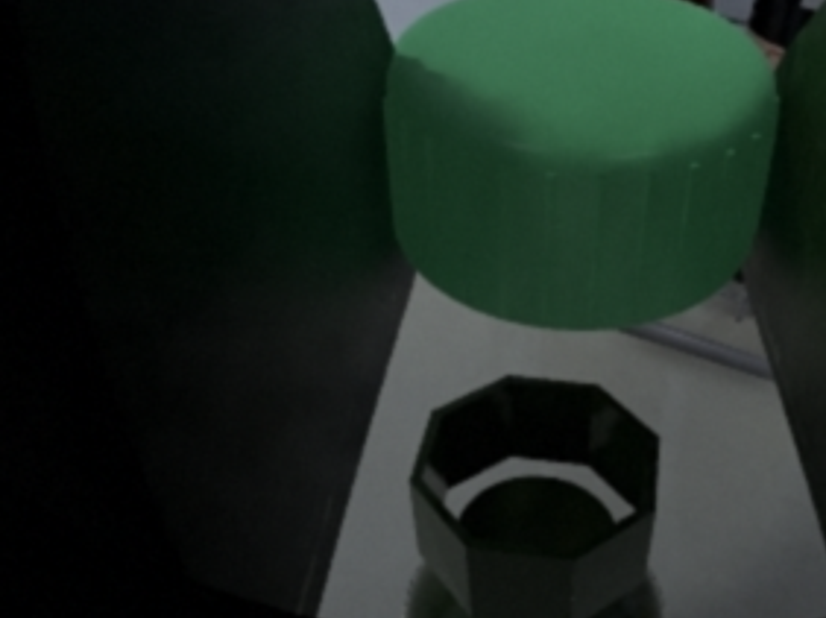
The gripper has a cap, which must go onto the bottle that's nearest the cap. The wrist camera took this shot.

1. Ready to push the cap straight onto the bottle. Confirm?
No. Swing the cap's back end 4° away from the viewer, pivoting on its lower end. Shift the cap 0.003 m to the left and 0.003 m toward the viewer. Then slide it straight on.
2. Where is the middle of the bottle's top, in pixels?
(538, 458)
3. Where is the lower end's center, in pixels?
(573, 208)
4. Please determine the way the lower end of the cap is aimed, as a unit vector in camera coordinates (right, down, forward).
[-0.06, 0.79, 0.61]
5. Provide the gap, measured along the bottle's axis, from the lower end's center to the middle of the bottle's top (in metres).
0.033 m
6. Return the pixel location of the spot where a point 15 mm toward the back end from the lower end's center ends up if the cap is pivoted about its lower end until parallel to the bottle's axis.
(581, 71)
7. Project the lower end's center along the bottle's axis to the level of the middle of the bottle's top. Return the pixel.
(562, 439)
